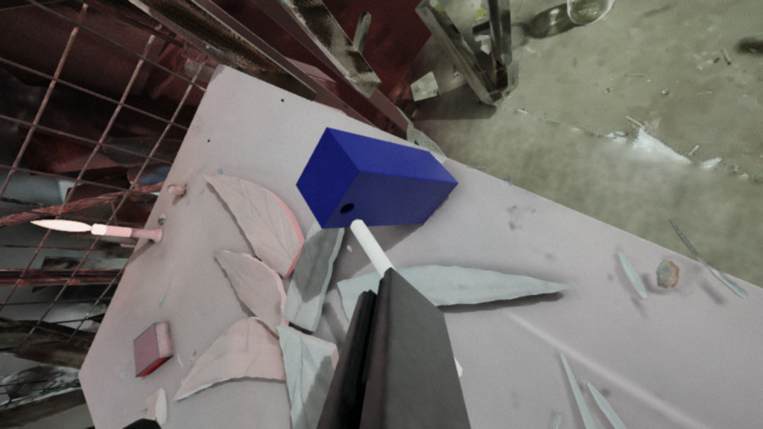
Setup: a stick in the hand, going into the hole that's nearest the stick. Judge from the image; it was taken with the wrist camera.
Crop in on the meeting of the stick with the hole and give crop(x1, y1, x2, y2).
crop(320, 190, 420, 290)
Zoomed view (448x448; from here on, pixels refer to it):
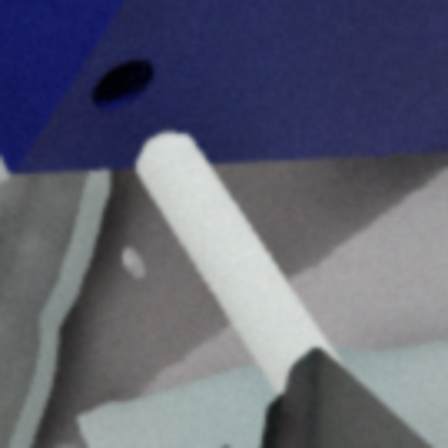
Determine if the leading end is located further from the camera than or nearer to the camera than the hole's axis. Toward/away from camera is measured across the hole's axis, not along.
Further
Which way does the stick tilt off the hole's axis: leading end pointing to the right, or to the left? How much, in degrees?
0°
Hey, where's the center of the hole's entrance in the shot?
(122, 84)
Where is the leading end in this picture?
(157, 145)
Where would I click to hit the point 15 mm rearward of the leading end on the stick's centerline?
(226, 250)
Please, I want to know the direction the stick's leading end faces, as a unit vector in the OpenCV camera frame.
[-0.51, -0.72, 0.47]
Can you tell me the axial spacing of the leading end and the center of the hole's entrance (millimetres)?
8
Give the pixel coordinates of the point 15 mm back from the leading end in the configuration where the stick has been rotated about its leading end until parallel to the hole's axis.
(227, 249)
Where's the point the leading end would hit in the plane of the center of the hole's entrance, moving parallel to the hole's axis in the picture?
(125, 95)
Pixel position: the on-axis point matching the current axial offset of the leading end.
(156, 134)
